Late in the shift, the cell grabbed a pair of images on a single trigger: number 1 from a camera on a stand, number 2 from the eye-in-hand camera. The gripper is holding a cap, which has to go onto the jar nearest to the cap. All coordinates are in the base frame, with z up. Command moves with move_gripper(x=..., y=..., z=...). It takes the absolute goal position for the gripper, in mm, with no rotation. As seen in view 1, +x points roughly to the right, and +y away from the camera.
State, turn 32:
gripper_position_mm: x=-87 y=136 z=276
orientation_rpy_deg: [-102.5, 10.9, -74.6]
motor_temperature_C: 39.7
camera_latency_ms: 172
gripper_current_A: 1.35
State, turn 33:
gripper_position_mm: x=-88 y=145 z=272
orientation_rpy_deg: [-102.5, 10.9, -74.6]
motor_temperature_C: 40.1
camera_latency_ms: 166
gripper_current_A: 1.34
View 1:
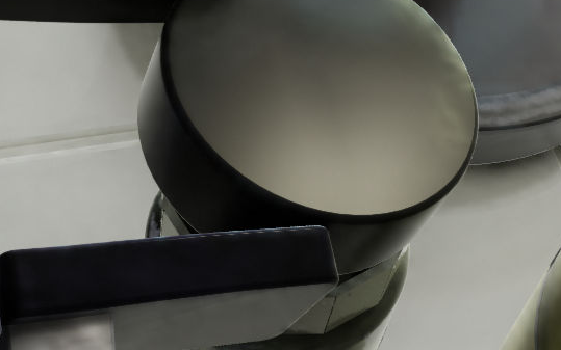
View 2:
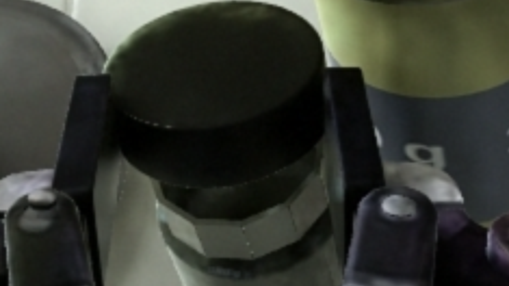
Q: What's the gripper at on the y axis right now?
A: 145 mm

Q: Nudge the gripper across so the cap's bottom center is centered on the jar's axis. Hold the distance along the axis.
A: move_gripper(x=-86, y=146, z=272)

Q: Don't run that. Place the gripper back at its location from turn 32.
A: move_gripper(x=-87, y=136, z=276)

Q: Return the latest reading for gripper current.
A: 1.34 A
